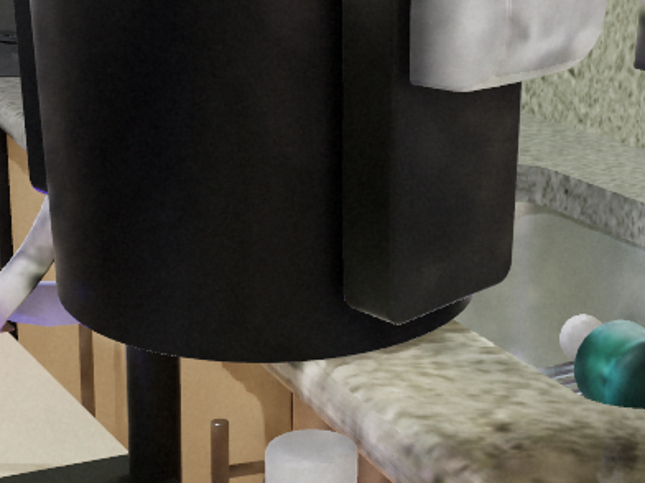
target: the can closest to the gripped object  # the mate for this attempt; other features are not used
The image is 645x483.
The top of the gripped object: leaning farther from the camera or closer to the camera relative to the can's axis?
Closer
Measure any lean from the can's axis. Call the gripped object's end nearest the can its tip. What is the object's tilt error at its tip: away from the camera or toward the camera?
The tip is off by 7° away from the camera.
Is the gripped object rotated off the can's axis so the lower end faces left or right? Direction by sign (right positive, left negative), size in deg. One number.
+1
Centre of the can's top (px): [312, 442]
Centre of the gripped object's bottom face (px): [273, 277]
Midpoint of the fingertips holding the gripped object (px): [262, 253]
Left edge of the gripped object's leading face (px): [59, 277]
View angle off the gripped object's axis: 68 deg
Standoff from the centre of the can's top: 22.2 mm
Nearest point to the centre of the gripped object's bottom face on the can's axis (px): [314, 280]
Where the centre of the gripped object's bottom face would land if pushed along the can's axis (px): [273, 440]
